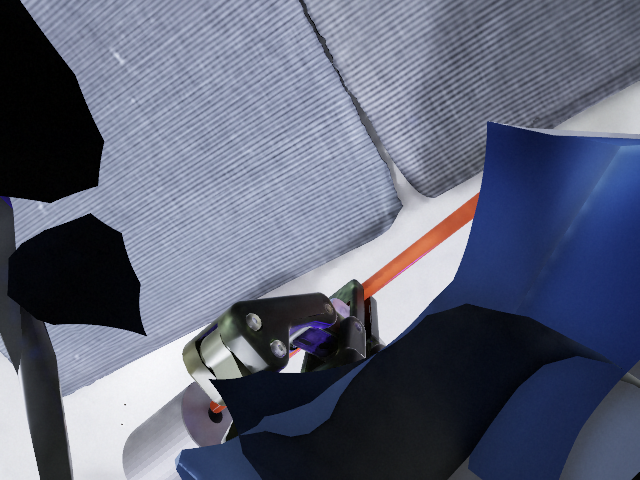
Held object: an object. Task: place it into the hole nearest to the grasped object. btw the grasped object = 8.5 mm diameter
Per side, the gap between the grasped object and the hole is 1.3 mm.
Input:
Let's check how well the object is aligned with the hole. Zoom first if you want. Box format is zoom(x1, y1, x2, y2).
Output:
zoom(180, 350, 280, 450)
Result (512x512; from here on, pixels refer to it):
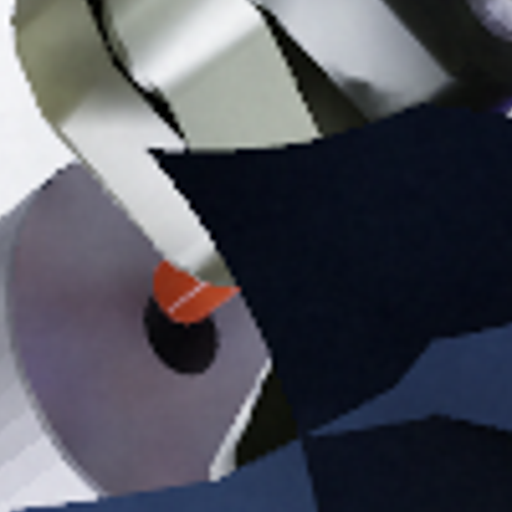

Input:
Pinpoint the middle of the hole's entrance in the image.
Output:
[181, 330]

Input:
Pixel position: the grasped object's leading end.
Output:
[180, 290]

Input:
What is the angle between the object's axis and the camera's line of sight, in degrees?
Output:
48

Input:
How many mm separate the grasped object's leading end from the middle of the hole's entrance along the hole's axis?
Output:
1 mm

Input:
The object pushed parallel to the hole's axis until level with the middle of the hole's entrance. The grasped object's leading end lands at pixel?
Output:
[172, 296]

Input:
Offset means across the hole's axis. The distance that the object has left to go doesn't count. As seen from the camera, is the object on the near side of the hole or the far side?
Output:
far

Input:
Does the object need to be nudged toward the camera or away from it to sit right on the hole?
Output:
Toward it

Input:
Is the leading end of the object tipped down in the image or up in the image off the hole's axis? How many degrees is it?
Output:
0°

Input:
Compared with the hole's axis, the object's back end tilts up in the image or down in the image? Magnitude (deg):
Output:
0°
